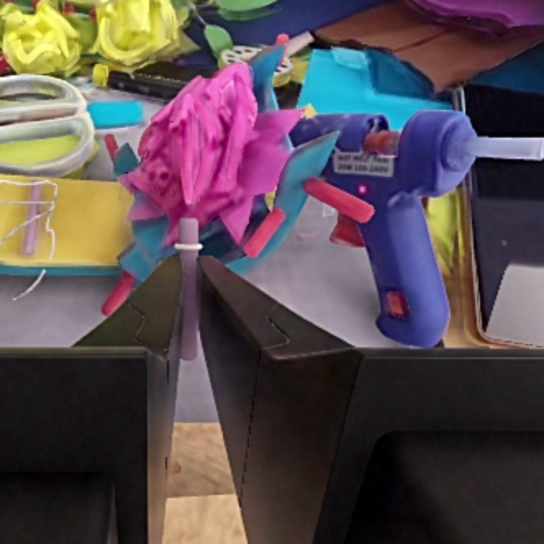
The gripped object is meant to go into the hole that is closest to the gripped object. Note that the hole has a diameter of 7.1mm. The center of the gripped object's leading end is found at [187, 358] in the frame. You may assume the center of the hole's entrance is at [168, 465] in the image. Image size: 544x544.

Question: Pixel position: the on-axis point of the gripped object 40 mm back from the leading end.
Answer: [188, 218]
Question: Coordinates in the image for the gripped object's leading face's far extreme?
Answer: [188, 354]
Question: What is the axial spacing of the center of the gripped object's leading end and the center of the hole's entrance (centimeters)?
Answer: 2.73 cm
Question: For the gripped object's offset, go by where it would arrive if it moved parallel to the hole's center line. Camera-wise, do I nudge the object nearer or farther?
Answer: nearer
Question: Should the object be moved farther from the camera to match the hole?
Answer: No
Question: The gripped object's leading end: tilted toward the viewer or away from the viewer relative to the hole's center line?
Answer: away
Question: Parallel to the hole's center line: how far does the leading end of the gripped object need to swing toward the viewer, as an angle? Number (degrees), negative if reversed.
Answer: +4.6
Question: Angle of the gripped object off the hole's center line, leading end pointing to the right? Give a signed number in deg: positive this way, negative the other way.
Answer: +10.5
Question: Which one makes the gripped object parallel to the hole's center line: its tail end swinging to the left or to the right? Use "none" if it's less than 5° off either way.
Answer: right
